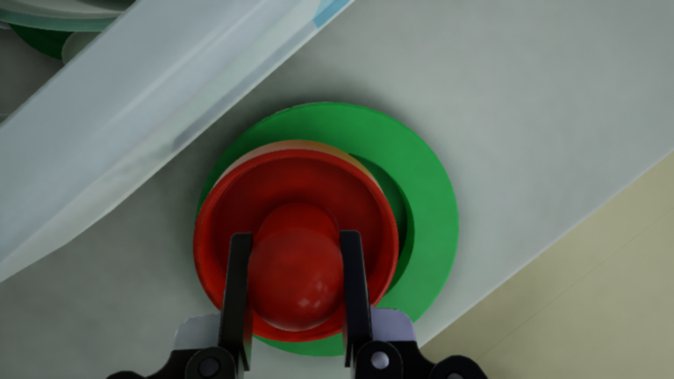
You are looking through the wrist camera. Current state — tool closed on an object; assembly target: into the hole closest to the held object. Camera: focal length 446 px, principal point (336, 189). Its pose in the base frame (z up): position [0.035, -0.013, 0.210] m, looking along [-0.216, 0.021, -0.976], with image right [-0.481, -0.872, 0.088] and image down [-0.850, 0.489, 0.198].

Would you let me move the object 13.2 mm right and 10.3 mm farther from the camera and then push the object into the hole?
No. Tilt the object's back end 2° closer to the camera, pivoting on its leading end. Then make that move, and push it straight in.
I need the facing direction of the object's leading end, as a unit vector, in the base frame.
[0.03, -0.03, -1.00]
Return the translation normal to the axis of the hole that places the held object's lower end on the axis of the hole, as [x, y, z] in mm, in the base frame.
[-14.5, -8.4, 0.0]
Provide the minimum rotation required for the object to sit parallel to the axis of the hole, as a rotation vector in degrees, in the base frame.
[2, 1, 0]
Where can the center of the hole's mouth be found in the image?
(330, 237)
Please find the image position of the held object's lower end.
(298, 232)
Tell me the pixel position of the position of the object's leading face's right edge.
(390, 220)
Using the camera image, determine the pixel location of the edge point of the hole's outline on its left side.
(244, 249)
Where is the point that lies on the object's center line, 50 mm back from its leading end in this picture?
(296, 289)
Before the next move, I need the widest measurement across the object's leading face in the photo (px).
187 px
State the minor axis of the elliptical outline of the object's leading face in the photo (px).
176 px
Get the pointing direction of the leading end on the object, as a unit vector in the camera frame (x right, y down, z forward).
[-0.07, -0.24, 0.97]
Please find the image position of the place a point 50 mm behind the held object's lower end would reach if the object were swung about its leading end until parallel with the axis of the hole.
(298, 282)
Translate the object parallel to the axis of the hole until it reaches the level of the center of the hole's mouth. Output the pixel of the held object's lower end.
(298, 219)
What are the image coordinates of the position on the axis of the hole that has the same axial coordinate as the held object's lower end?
(333, 252)
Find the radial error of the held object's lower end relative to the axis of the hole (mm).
16.8 mm
